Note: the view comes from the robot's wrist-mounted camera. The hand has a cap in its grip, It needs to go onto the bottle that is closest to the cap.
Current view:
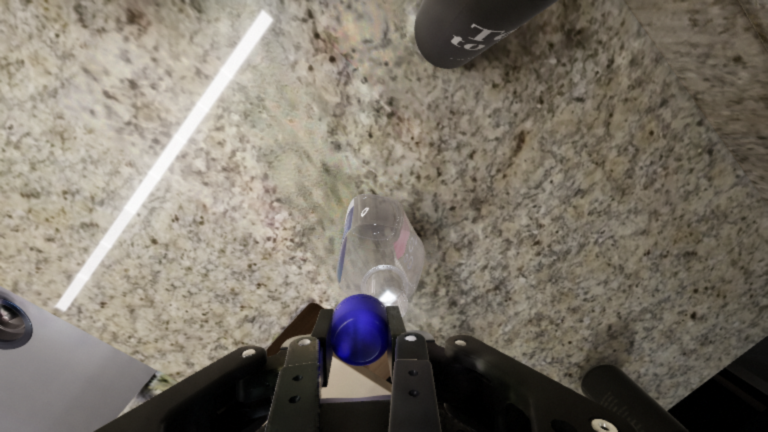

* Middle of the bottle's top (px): [387, 305]
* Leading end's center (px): [360, 319]
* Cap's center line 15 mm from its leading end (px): [360, 336]
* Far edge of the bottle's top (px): [388, 323]
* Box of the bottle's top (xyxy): [366, 286, 408, 323]
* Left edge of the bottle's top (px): [366, 307]
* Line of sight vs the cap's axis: 30 deg
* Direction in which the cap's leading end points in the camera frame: [-0.08, -0.18, 0.98]
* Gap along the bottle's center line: 13.8 mm
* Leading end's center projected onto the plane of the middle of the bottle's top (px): [360, 305]
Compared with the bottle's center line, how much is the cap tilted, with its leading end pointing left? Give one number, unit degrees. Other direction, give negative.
1
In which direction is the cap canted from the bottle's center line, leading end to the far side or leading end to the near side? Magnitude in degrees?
6 deg to the far side
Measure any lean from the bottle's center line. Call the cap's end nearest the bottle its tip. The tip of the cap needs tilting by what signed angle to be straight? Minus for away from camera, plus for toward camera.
+6°
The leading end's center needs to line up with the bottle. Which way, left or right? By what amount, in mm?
15.7 mm right
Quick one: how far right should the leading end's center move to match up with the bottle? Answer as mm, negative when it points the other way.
15.7
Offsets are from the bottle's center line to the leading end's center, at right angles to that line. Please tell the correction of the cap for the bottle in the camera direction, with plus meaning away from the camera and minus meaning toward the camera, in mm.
+1.5 mm
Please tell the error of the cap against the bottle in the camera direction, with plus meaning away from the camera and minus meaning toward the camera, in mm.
-1.5 mm
